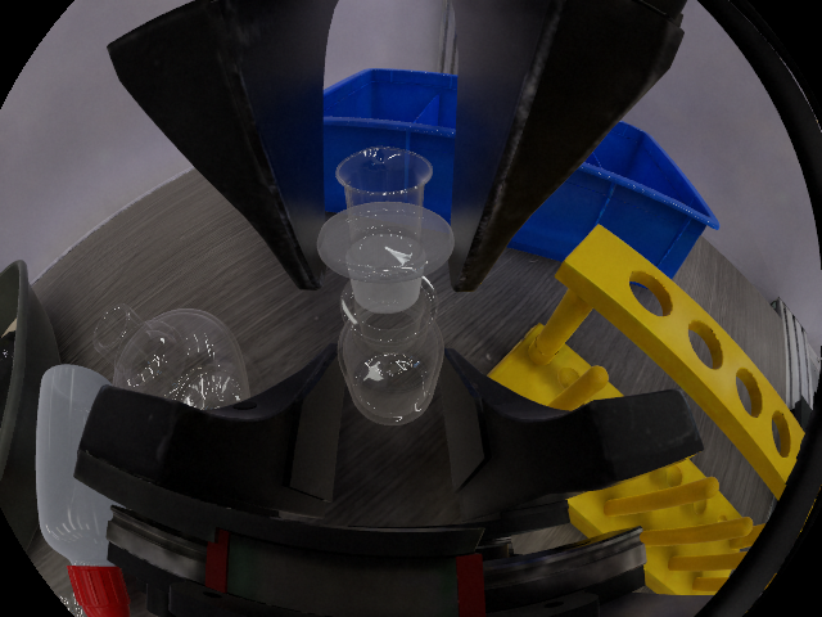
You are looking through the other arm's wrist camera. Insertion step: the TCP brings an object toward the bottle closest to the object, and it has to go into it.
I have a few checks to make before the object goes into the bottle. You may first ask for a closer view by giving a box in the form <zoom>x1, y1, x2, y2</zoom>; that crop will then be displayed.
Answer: <zoom>280, 210, 450, 380</zoom>
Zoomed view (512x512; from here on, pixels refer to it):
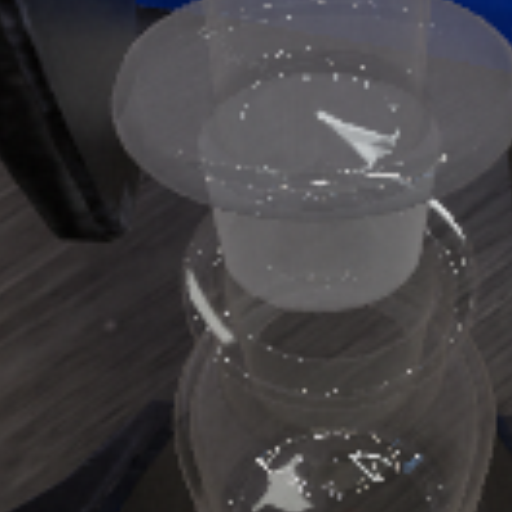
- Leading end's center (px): (321, 241)
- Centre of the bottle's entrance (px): (329, 267)
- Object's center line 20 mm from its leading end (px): (318, 82)
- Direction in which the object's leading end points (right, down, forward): [-0.03, 0.71, 0.70]
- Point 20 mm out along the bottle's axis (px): (325, 137)
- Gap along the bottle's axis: 4.0 mm
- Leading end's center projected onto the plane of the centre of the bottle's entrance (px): (322, 264)
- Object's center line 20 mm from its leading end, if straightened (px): (317, 103)
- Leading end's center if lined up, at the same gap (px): (328, 244)
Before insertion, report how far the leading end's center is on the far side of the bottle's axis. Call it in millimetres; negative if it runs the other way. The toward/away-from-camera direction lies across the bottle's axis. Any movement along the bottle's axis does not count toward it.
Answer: 0.5
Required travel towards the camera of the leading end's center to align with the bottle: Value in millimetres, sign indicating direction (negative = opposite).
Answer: 0.5
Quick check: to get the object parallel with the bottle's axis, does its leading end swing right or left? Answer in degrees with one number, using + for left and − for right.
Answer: 0
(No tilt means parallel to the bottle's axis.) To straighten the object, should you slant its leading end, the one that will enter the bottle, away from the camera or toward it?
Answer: away
